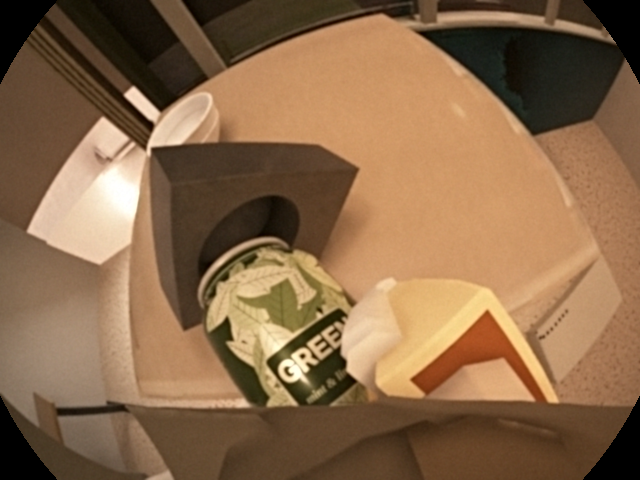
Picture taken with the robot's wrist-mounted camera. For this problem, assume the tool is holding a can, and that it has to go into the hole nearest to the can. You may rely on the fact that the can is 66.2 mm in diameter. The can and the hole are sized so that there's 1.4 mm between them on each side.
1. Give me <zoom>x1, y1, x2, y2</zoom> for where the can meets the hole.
<zoom>140, 90, 530, 480</zoom>
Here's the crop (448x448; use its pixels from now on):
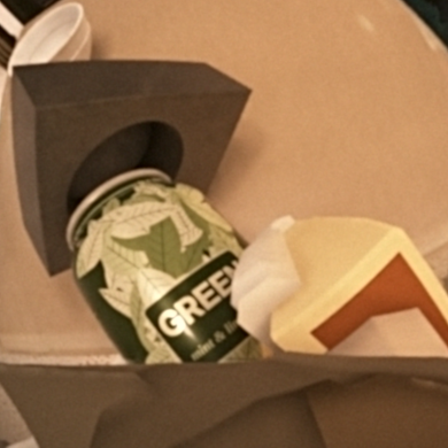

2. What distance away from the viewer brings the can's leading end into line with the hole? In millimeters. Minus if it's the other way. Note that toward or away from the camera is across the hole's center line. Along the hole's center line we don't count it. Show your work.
Leading end at (121, 216), hole at (130, 182)
Gap along the axis ≈ 13.8 mm
Pushed straight in, it lands at (106, 196)
Its miss has a component of 5.2 px toward the viewer
Scale that way ≈ 1.2 px/mm
Offset = 5.2 / 1.2 = 4.3 mm
Answer: 4.3

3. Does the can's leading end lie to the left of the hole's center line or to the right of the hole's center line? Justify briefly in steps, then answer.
Leading end at (121, 216), hole at (130, 182)
Gap along the axis ≈ 13.8 mm
Pushed straight in, it lands at (106, 196)
Its miss has a component of 27.2 px to the left
Scale that way ≈ 2.06 px/mm
Offset = 27.2 / 2.06 = 13.2 mm
Answer: Left

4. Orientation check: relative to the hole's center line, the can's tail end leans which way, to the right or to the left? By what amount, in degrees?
3° left

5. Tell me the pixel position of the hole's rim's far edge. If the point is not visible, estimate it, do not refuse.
(150, 209)

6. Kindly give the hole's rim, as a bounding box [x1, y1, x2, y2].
[66, 120, 183, 233]

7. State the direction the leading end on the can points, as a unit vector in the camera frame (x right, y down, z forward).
[-0.64, -0.63, 0.44]

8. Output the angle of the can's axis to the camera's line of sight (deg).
59

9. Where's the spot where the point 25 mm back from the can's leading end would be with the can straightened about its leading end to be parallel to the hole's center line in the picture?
(155, 256)
